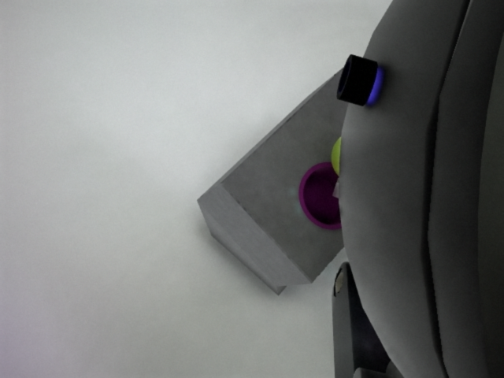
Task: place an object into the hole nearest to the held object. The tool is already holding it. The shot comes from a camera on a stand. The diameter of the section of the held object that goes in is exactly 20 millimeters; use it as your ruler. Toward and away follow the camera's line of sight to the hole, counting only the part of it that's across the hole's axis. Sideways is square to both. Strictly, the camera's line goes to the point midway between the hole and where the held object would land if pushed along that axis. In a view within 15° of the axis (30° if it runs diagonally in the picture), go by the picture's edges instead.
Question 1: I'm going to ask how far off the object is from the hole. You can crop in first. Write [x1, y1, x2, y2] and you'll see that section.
[250, 50, 470, 270]
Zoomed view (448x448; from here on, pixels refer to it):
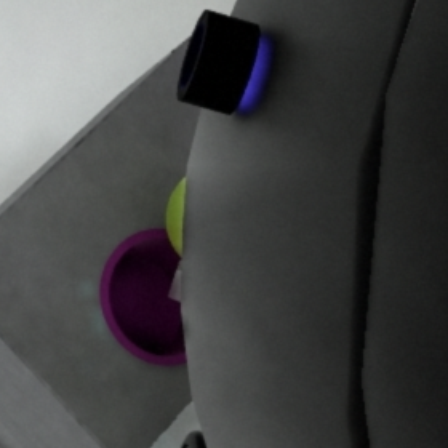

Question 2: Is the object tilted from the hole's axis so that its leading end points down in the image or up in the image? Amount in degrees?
Up, 7°

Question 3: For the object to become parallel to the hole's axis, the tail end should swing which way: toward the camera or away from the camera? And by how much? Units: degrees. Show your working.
Leading end at [221, 218]
10 mm back along its center line: [233, 219]
If it were straight, that would be at [250, 204]
The difference has a component of 19.0 px toward the camera
At about 5.07 px/mm, that's 19.0 / 5.07 = 3.7 mm
Its tail end leans asin(3.7 / 10) = 22° that way, so its leading end points away from the camera
Final answer: Away, 22°

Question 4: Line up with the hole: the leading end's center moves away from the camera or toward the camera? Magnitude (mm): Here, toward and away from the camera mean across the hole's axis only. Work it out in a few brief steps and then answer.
Leading end at [221, 218], hole at [164, 296]
Gap along the axis ≈ 7.9 mm
Pushed straight in, it lands at [199, 228]
Its miss has a component of 59.6 px away from the camera
Scale that way ≈ 4.85 px/mm
Offset = 59.6 / 4.85 = 12.3 mm
Final answer: Toward, 12.3 mm

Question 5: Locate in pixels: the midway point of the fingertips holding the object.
[244, 222]

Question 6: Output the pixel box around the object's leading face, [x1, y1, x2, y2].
[165, 163, 276, 273]

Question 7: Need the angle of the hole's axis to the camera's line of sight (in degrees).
29°

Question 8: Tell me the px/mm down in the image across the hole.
5.6

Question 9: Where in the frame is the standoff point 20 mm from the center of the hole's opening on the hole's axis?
[220, 274]

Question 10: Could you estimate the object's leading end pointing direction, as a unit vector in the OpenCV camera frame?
[-0.03, -0.08, 1.00]
